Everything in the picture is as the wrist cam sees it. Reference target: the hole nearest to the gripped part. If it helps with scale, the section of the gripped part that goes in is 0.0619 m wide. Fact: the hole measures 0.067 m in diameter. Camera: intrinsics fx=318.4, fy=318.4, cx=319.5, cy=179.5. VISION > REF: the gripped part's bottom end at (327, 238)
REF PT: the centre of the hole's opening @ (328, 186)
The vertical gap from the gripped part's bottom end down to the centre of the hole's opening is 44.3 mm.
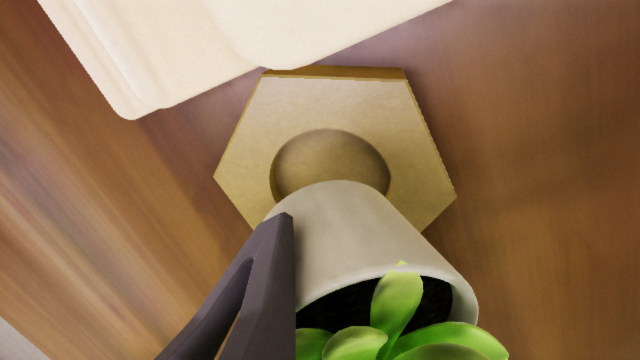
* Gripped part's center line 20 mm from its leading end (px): (339, 274)
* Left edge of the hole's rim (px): (269, 173)
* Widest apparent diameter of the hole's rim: 123 px
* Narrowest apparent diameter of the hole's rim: 105 px
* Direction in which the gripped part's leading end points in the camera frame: [-0.22, -0.51, 0.83]
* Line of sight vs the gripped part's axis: 44°
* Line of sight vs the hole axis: 31°
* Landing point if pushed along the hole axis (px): (337, 186)
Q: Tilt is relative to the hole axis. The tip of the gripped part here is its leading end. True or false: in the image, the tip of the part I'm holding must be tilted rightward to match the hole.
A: True
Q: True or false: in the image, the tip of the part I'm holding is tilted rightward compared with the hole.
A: False
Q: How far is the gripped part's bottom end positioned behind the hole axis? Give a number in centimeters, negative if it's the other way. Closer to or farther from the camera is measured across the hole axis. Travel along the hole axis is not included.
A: -0.17
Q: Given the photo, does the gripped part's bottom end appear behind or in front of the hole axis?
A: In front
